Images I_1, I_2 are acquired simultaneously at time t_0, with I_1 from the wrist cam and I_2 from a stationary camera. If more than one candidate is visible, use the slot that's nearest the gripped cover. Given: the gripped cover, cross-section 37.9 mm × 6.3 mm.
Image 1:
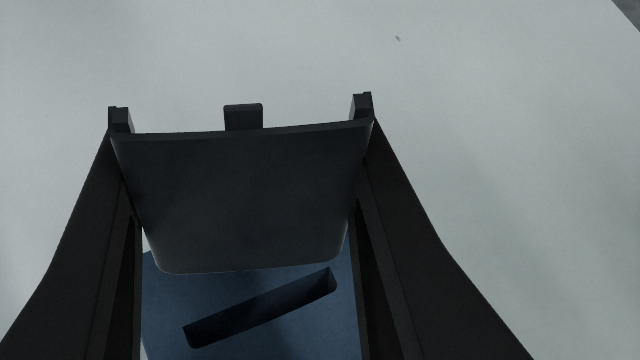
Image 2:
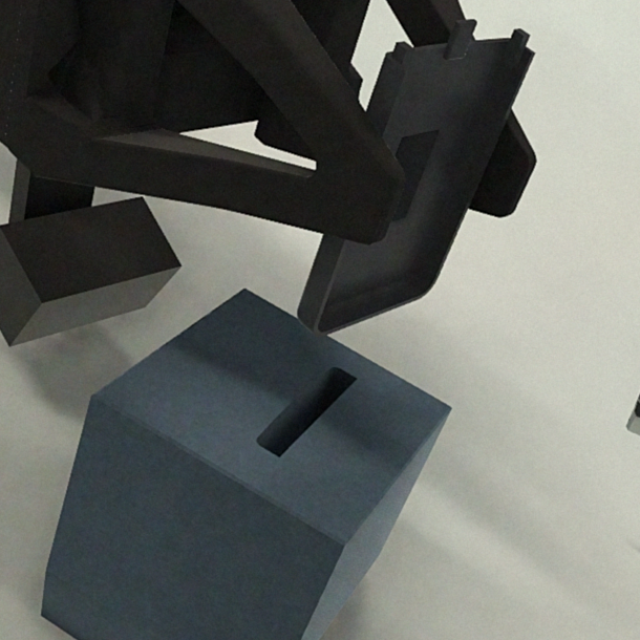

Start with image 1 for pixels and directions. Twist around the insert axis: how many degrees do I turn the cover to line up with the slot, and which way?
17°, counterclockwise
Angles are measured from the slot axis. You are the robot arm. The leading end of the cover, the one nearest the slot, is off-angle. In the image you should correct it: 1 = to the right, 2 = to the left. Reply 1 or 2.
1
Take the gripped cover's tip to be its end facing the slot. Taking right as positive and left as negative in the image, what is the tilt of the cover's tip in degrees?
-3°
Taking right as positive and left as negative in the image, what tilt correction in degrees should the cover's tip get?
3°
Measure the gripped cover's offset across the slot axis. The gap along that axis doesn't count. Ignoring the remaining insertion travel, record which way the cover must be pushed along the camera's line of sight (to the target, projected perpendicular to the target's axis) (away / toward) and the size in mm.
Toward, 2.9 mm
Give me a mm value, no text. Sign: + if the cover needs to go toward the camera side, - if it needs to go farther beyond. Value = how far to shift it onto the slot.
2.9
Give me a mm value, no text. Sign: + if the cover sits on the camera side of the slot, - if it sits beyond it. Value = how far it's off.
-2.9
